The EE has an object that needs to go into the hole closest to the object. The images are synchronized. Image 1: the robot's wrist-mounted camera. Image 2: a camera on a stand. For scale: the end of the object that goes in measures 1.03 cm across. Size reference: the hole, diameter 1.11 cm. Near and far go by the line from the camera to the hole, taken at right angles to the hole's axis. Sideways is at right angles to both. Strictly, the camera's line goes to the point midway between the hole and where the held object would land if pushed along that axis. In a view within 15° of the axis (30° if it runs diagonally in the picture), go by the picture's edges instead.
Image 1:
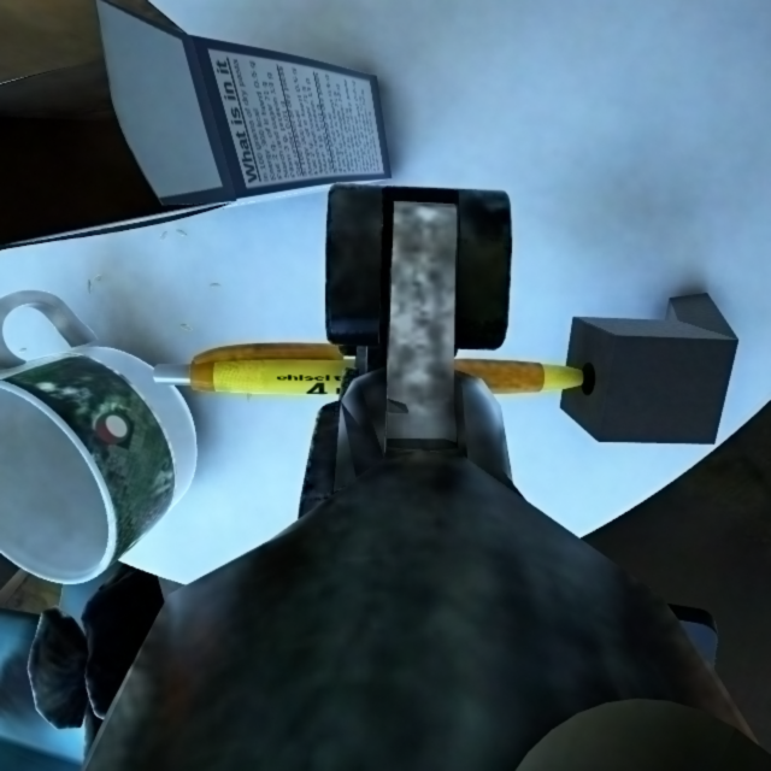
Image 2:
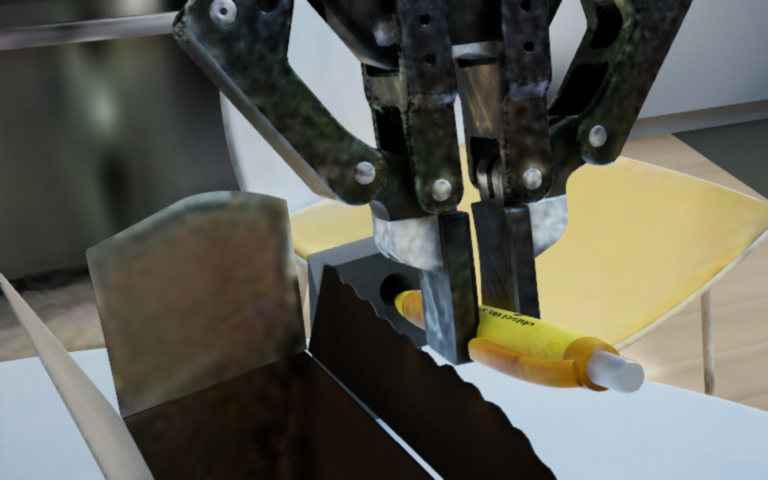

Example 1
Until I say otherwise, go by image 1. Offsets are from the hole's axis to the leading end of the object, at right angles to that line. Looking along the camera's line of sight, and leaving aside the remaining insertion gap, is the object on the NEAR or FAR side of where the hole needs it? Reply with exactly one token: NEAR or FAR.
FAR
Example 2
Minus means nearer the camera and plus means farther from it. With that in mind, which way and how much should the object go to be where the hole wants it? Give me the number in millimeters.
-4 mm
